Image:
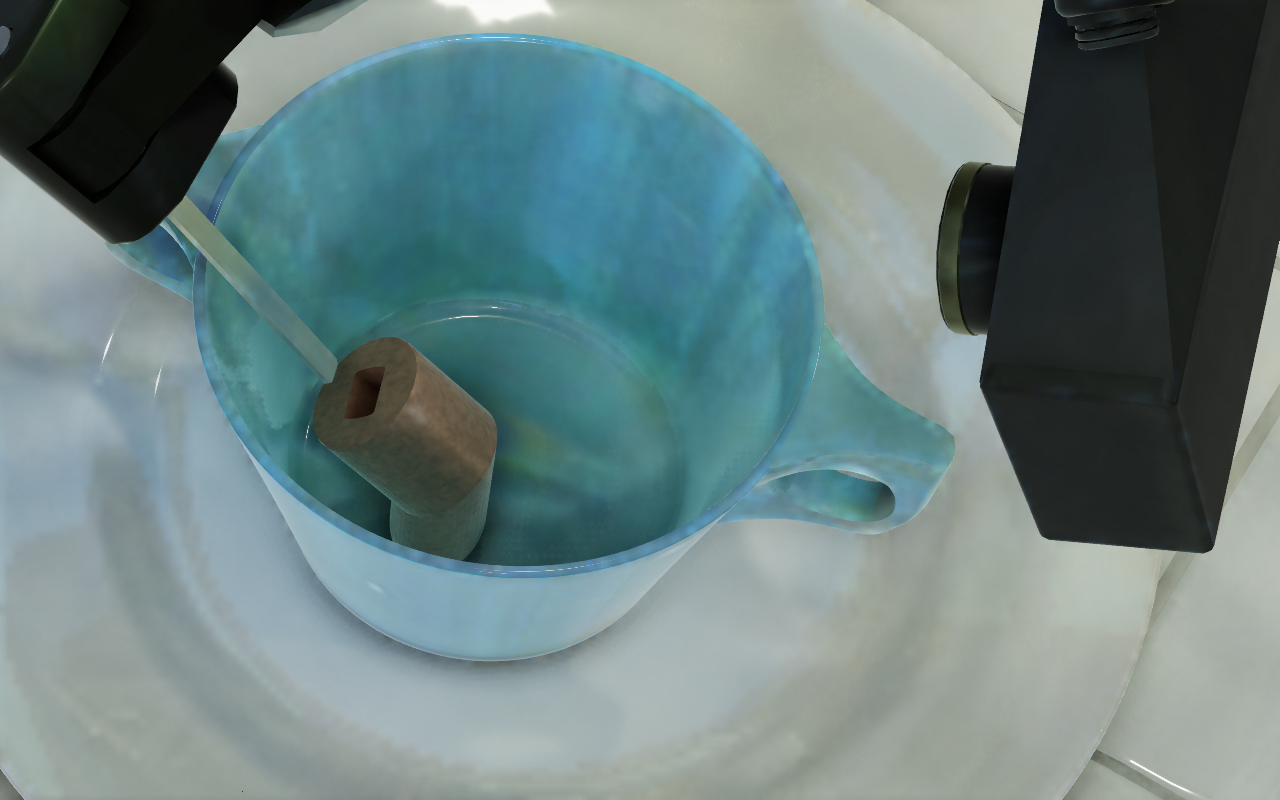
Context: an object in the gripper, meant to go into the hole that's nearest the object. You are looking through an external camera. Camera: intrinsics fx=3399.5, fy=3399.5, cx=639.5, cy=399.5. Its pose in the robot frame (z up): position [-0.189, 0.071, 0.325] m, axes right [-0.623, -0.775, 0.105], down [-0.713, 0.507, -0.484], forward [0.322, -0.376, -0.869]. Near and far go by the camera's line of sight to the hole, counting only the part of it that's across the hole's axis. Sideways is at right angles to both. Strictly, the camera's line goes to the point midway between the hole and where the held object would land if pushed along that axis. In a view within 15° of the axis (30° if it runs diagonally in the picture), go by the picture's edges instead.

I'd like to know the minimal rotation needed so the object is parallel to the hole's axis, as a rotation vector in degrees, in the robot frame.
[-5, 7, 0]

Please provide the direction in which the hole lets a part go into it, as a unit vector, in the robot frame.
[-0.51, -0.42, -0.75]

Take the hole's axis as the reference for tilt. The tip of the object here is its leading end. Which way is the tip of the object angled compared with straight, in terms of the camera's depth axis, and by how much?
Away from the camera, 8°

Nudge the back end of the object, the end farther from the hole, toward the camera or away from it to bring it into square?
Away from it

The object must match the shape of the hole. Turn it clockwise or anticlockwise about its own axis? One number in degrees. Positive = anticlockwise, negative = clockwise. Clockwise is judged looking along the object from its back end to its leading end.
3

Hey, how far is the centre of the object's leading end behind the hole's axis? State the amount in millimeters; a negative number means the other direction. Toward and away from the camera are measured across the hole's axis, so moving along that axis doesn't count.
2

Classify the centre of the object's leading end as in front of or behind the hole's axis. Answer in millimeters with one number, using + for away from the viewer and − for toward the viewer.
2

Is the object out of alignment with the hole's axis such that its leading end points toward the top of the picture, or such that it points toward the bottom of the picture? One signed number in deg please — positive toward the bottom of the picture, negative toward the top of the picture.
5

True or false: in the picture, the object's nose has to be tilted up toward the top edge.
True
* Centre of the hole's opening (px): (364, 392)
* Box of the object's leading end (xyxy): [325, 360, 338, 385]
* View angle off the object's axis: 47°
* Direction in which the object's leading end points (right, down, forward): [0.44, 0.52, 0.73]
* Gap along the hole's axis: 6 mm
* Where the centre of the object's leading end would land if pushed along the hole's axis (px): (356, 392)
